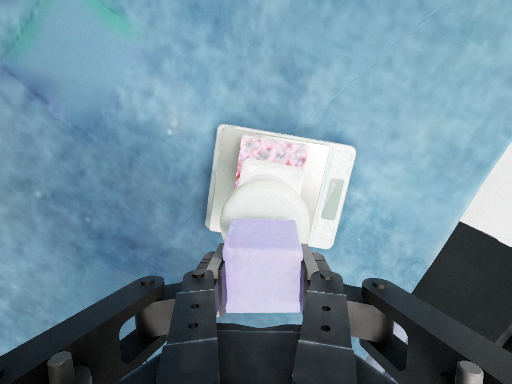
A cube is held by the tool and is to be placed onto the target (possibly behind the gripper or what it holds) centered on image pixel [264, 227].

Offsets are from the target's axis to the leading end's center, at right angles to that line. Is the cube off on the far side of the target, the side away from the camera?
Yes
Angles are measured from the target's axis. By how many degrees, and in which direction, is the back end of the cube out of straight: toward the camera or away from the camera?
6°, away from the camera
